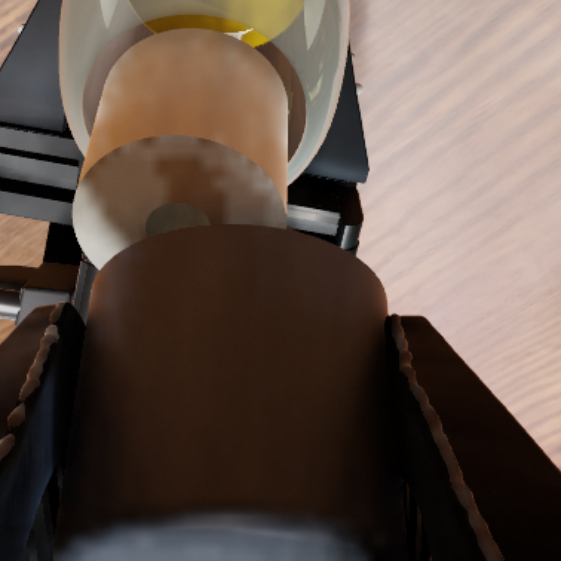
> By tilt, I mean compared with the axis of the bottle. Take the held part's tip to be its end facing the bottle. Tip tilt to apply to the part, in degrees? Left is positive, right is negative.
-2°
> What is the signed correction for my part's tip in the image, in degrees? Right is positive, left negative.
2°
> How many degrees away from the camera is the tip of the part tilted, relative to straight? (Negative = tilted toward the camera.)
-15°
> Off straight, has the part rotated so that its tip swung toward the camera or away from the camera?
Toward the camera
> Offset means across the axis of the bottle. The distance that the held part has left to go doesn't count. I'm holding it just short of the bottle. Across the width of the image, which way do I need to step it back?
To the left.
